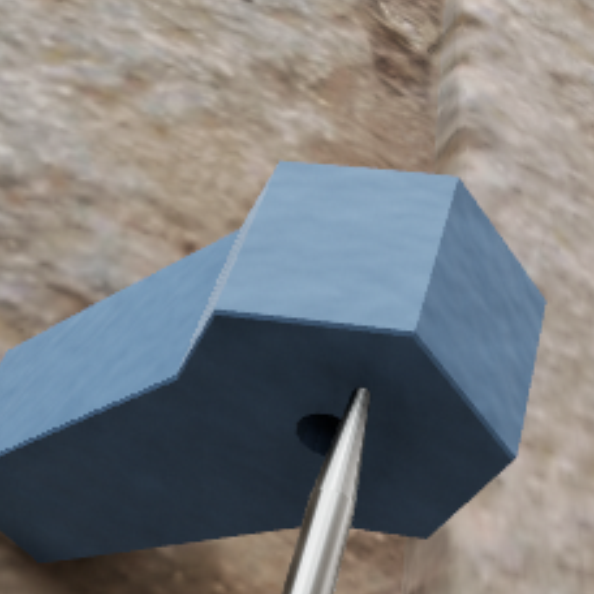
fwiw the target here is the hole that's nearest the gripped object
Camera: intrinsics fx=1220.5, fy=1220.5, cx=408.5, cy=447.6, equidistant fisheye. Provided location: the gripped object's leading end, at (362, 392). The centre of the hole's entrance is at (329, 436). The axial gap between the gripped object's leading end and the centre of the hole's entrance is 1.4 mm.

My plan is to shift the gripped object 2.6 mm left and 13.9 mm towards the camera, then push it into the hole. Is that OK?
No. That move goes the wrong way. Swing the gripped object's back end 6° away from the camera, pivoting on its leading end. Shift the gripped object 2.6 mm left and 13.9 mm away from the camera. Then guide it straight in.
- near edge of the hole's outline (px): (335, 416)
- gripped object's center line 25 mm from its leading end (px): (325, 530)
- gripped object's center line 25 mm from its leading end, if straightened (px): (317, 541)
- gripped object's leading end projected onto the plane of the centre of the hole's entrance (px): (364, 385)
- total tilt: 7°
